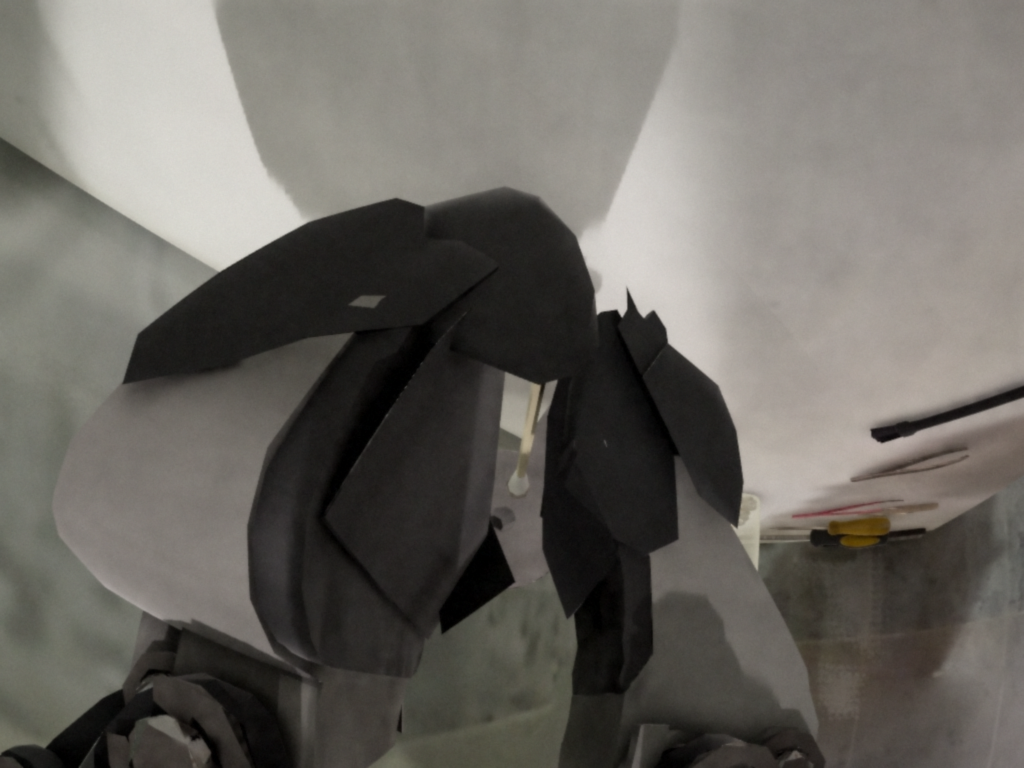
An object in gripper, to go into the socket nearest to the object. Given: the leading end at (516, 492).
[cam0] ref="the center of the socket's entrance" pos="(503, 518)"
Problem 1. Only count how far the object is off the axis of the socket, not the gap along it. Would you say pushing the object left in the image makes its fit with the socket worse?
No
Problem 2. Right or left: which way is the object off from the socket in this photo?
It's off to the right.
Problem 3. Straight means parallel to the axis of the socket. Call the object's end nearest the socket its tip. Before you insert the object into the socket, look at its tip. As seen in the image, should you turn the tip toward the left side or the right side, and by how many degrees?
The left side, 5 degrees
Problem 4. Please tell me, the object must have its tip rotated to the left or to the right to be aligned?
To the left.
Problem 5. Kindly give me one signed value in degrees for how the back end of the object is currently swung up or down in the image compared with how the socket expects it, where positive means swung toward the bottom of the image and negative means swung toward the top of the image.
-10°
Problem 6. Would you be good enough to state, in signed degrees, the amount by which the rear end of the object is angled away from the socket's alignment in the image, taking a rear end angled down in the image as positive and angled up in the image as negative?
-10°
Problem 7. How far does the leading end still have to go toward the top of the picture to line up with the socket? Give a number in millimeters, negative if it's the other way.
-5
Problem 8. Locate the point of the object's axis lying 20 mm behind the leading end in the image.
(523, 460)
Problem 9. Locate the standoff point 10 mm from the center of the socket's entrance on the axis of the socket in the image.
(508, 515)
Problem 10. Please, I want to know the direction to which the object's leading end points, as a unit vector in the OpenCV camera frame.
[-0.06, 0.52, 0.85]
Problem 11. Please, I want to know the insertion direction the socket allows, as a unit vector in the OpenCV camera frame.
[-0.14, 0.36, 0.92]
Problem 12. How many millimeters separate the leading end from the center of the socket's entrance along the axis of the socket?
Hard to tell when looking along the axis: about 8 to 22 mm. A side view would help.
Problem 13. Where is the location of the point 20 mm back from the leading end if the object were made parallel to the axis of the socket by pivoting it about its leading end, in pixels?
(532, 478)
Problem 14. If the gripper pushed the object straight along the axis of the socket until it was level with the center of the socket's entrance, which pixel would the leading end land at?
(506, 501)
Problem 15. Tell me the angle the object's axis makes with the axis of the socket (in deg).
11
